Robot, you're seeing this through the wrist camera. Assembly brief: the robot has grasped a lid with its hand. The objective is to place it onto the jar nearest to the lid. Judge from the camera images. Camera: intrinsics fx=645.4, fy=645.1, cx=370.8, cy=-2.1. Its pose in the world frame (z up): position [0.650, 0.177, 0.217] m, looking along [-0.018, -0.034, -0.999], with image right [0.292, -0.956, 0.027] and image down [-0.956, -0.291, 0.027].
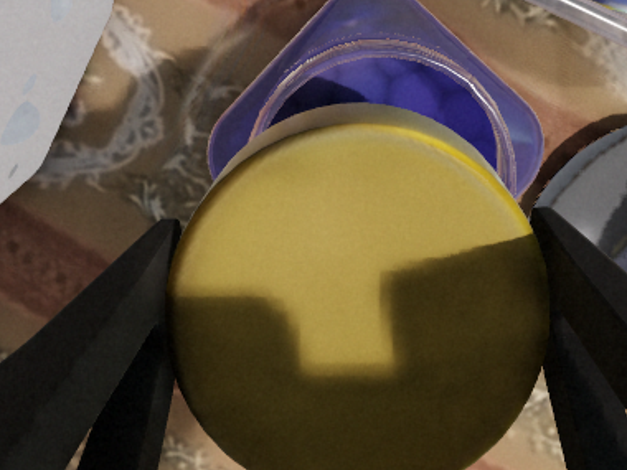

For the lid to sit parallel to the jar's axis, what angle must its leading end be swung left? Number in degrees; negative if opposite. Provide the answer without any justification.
0.3
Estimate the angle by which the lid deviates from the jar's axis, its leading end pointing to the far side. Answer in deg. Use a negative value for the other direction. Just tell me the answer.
-0.9
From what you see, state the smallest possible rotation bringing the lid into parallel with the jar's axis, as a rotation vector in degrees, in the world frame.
[0, 1, 0]
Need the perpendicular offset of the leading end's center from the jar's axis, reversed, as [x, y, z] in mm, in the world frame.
[11.2, -1.3, 0.0]
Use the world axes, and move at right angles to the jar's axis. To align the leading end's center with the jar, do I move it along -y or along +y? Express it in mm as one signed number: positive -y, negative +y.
1.3
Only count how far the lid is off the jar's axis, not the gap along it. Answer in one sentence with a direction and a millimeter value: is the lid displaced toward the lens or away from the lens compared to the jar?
It is displaced 10.0 mm away from the lens.
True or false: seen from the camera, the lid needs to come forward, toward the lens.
True
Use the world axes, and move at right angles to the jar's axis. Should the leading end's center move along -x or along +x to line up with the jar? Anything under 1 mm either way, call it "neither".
+x
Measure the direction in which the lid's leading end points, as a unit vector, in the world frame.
[0.02, 0.00, -1.00]
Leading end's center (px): (358, 269)
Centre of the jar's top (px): (381, 183)
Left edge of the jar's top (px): (244, 194)
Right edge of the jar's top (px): (517, 173)
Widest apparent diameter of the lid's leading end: 336 px
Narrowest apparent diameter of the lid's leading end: 327 px
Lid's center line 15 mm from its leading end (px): (358, 316)
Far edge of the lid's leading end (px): (369, 431)
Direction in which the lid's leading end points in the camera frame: [-0.02, -0.04, 1.00]
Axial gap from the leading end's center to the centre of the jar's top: 13.4 mm
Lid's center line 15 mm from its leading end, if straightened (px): (359, 314)
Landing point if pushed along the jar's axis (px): (357, 237)
